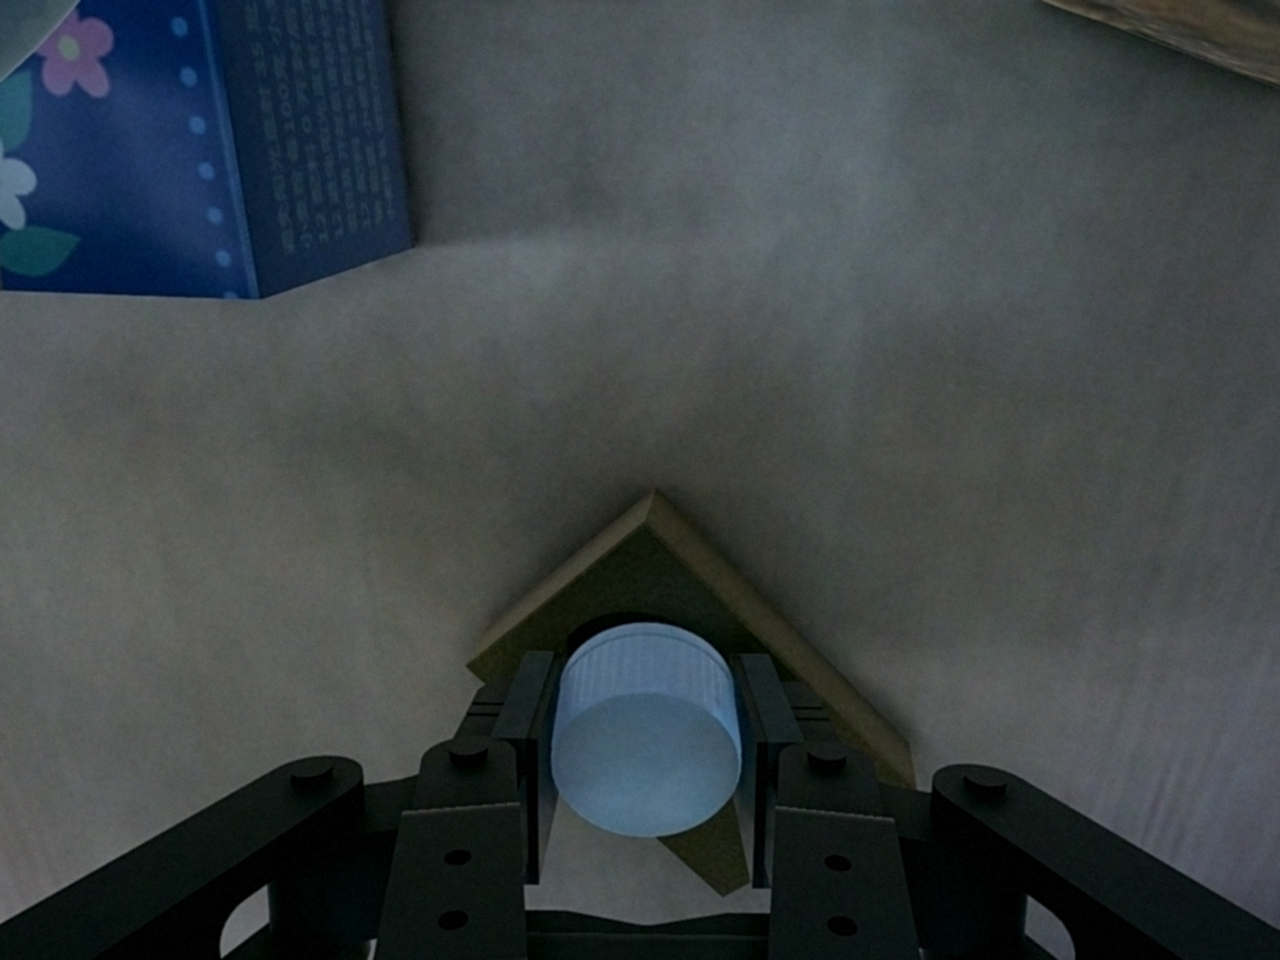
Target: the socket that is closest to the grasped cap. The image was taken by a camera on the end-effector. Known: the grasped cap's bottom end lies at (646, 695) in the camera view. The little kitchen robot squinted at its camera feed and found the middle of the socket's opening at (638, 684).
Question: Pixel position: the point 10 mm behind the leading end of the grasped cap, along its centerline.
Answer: (646, 734)

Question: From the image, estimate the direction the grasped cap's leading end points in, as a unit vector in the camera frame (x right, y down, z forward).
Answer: [0.01, -0.41, 0.91]

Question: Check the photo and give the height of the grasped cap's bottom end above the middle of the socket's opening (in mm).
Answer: 12.1

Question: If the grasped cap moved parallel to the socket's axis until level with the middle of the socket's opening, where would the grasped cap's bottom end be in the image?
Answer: (656, 654)

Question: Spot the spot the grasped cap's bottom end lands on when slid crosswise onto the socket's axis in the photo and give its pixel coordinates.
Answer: (627, 726)

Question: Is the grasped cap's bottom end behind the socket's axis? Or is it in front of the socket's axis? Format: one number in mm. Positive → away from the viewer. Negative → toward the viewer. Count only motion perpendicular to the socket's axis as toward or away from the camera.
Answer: -7.7

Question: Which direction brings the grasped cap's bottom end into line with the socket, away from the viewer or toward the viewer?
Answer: Away

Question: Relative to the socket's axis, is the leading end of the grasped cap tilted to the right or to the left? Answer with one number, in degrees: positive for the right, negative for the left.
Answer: -8

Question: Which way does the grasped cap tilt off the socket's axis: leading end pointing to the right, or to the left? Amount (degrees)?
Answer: 8° left

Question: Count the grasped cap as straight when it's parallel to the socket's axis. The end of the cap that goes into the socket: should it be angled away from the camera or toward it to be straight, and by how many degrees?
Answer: Toward the camera, 2°

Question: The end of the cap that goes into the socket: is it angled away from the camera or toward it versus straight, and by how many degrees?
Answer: Away from the camera, 2°

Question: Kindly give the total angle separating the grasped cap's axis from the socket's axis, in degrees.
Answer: 8
